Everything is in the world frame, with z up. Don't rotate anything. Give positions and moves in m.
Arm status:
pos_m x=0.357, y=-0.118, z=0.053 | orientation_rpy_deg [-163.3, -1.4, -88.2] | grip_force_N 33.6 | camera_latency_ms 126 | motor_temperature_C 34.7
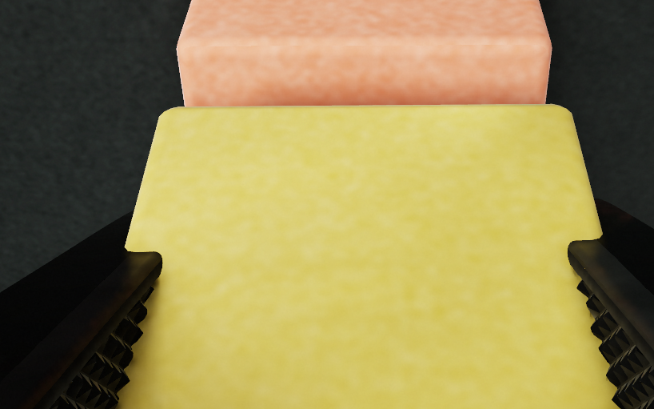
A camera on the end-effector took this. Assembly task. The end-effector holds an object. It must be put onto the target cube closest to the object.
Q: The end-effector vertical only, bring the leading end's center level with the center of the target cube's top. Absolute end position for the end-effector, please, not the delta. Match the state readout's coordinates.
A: x=0.357, y=-0.118, z=0.046
